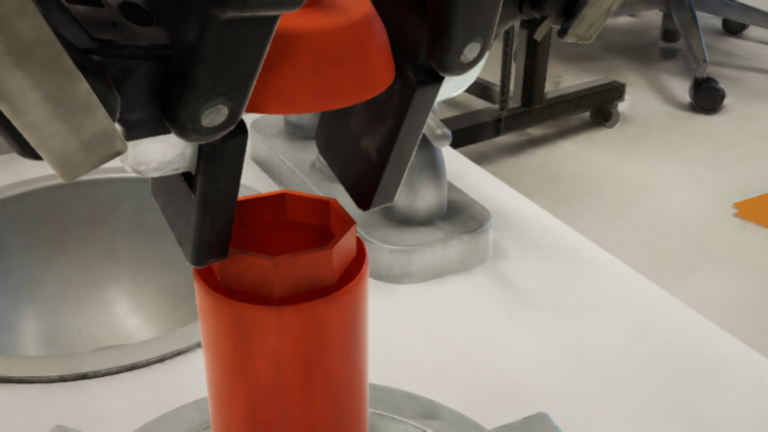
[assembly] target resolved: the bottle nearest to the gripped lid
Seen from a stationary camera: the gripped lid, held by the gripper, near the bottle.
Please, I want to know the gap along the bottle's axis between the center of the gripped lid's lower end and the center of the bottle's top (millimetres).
31
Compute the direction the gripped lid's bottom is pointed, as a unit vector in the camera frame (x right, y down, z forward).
[0.01, 0.88, 0.48]
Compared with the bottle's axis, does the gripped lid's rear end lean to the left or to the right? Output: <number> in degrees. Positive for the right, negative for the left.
-1
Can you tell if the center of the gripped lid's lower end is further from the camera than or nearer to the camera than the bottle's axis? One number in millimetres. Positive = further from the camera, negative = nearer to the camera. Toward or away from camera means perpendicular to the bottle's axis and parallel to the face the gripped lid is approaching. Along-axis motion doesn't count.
-4
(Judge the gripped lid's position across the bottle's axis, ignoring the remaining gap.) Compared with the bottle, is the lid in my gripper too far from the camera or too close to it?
It's too close to the camera.
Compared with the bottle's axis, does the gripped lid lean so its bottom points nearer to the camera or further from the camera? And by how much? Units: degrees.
1° further
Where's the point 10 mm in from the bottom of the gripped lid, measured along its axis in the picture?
[290, 20]
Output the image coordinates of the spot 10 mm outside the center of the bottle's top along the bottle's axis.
[276, 175]
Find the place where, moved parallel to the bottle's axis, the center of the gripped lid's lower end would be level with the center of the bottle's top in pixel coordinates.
[299, 231]
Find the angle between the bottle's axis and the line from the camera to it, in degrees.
62
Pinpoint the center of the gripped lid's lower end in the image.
[294, 77]
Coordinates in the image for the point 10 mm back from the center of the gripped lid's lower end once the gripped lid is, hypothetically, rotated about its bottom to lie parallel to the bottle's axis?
[292, 20]
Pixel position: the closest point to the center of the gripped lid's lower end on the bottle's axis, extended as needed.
[272, 70]
